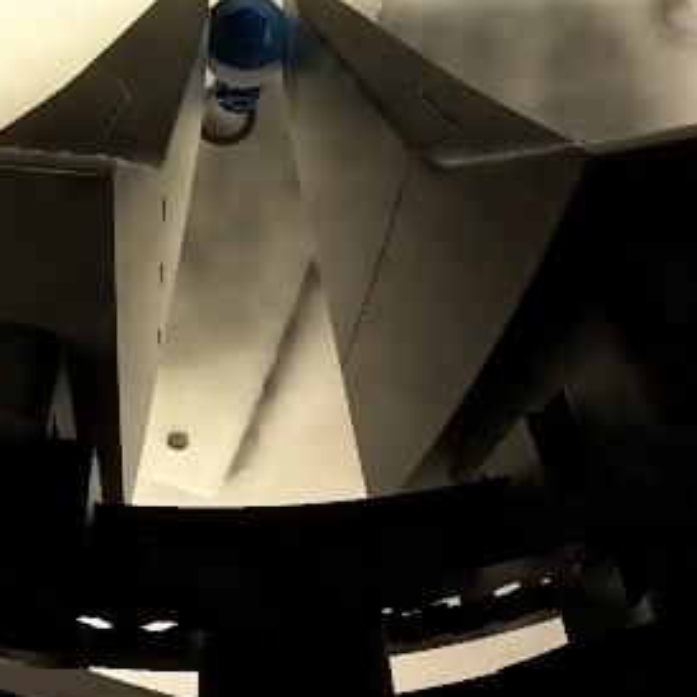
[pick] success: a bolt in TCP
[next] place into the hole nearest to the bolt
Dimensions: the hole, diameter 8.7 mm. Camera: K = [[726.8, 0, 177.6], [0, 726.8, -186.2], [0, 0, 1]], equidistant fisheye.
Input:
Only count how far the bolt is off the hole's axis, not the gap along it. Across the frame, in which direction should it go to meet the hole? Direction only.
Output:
left

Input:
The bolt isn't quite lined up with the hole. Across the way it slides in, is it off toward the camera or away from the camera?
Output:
away
